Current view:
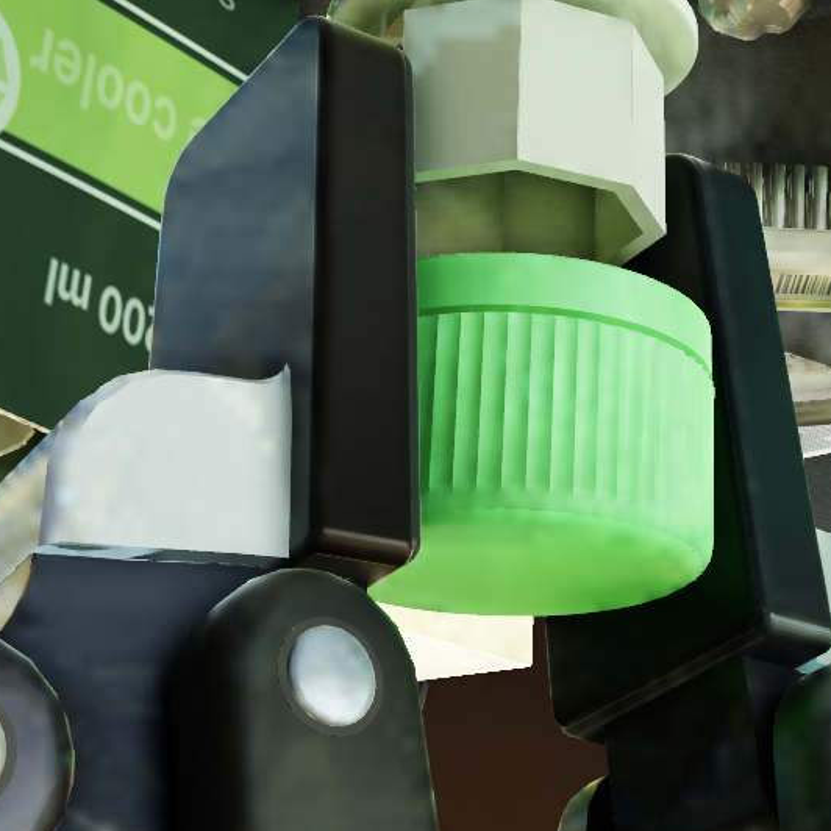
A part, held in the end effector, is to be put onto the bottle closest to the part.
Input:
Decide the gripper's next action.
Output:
It's lined up and straight, so slide it straight on.
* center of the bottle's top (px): (509, 229)
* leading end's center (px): (511, 331)
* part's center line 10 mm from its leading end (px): (505, 481)
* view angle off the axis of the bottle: 66.1°
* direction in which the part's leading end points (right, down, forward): [0.00, -0.88, 0.48]
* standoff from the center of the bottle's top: 7 mm
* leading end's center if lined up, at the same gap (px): (505, 329)
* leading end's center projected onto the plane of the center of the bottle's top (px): (515, 232)
